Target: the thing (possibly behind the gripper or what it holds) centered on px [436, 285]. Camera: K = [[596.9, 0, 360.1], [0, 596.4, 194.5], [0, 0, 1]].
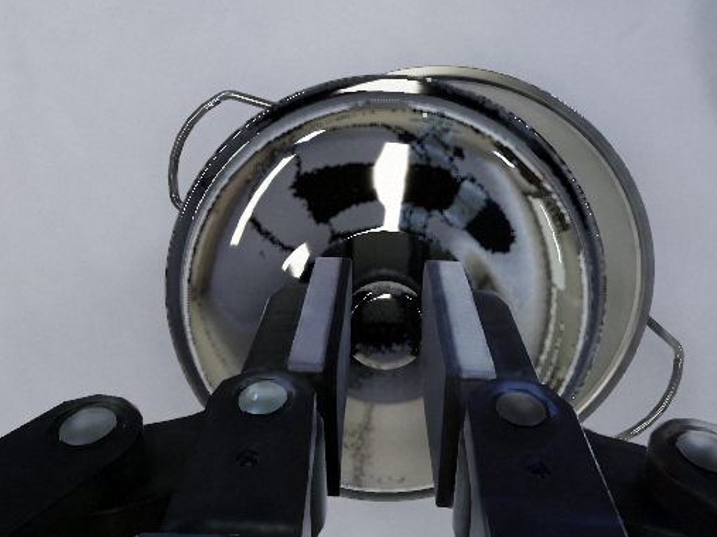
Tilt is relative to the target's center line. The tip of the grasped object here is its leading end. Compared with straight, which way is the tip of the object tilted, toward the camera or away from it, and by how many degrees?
Away from the camera, 3°
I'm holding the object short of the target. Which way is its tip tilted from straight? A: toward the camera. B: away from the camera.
B
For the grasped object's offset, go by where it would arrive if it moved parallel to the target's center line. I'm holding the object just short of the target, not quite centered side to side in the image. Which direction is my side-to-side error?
Leftward.
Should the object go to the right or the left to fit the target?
It should go to the right.
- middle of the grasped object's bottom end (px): [383, 298]
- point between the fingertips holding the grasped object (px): [385, 305]
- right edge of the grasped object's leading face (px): [605, 263]
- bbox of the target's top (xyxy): [222, 66, 655, 477]
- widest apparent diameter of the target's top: 432 px
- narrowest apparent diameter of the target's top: 410 px
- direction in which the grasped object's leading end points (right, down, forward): [0.03, -0.14, 0.99]
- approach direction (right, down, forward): [0.03, -0.19, 0.98]
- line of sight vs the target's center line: 20°
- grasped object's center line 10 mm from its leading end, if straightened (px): [384, 316]
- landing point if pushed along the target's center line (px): [383, 290]
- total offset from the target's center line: 11.9 mm
